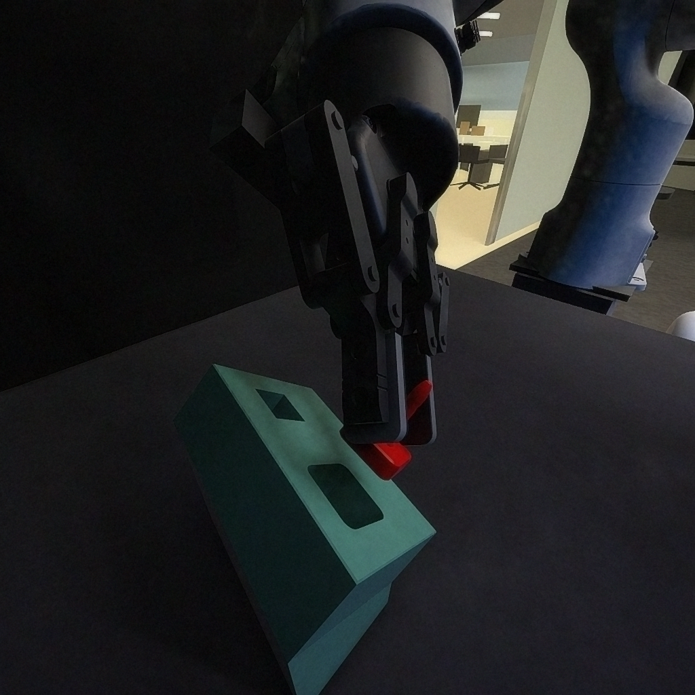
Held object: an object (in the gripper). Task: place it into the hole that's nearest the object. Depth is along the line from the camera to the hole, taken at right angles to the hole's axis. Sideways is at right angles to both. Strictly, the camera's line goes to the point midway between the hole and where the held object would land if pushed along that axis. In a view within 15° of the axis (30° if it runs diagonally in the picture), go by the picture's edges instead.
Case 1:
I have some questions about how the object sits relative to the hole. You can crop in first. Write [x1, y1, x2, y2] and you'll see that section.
[270, 350, 520, 600]
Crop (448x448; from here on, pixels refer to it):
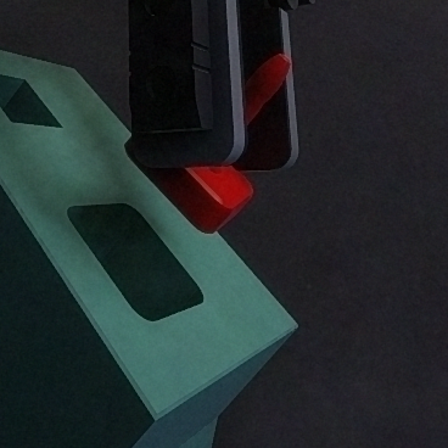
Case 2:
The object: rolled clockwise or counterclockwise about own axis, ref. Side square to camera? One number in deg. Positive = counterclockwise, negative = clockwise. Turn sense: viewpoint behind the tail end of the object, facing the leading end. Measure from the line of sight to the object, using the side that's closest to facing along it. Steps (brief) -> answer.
Across its leading end, its midline runs from [140, 141] to [222, 226]
Square to the camera, that would run from [137, 143] to [224, 224]
So it's rolled about 9° clockwise
So: -9
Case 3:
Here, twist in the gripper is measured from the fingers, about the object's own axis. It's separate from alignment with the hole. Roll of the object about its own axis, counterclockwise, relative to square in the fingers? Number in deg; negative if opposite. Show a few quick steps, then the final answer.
Across its leading end, its midline runs from [140, 141] to [222, 226]
Square in the fingers, that would run from [145, 141] to [218, 228]
So it's rolled about 12° counterclockwise
So: 12
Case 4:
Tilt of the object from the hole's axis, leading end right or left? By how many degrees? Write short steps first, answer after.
Leading end at [179, 182]
30 mm back along its center line: [266, 80]
If it were straight, that would be at [265, 78]
The difference has a component of 2.2 px right
At about 4.82 px/mm, that's 2.2 / 4.82 = 0.5 mm
Its tail end leans asin(0.5 / 30) = 1° that way, so its leading end points left
So: Left, 1 deg
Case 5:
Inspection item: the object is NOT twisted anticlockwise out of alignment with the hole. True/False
False
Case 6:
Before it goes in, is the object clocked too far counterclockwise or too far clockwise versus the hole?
counterclockwise
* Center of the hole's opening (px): [137, 254]
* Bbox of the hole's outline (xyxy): [59, 202, 210, 325]
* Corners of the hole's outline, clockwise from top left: [59, 206], [131, 202], [210, 300], [144, 325]
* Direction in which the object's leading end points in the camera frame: [-0.61, 0.78, 0.16]
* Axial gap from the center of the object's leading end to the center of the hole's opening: 18.5 mm
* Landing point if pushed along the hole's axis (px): [129, 243]
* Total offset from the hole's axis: 3.1 mm
